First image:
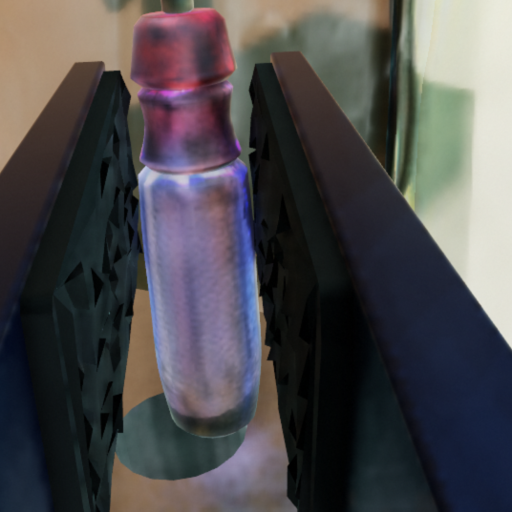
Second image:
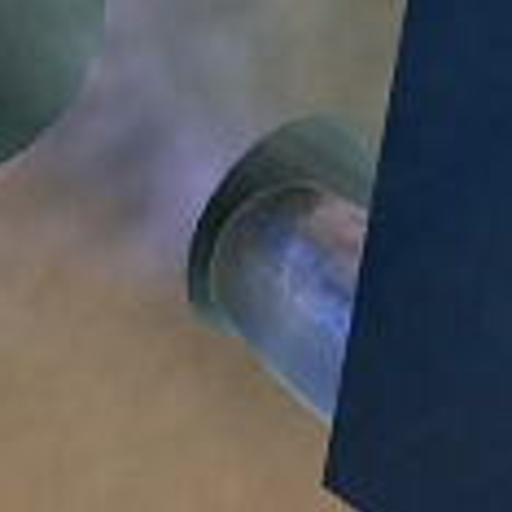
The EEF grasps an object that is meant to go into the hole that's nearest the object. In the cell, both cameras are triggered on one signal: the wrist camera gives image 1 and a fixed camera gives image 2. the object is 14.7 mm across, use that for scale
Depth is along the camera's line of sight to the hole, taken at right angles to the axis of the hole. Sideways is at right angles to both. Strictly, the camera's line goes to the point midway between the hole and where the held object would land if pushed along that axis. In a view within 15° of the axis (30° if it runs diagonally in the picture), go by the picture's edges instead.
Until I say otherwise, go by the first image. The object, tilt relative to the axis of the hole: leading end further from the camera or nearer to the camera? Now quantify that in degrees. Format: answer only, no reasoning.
Nearer, 3.4°
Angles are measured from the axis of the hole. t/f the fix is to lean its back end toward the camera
true
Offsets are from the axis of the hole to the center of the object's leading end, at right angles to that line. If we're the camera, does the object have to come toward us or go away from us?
away from us
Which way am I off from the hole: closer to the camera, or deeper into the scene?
Closer to the camera.
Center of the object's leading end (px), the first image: (214, 416)
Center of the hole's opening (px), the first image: (179, 430)
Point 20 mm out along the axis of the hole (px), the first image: (158, 318)
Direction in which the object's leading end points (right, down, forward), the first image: [0.09, 0.92, 0.38]
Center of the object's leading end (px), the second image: (262, 239)
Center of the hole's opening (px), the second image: (282, 227)
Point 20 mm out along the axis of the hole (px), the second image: (456, 344)
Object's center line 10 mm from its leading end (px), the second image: (342, 307)
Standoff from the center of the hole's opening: 3.1 mm
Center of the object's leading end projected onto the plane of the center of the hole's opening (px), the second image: (235, 222)
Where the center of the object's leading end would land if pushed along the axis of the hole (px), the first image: (217, 433)
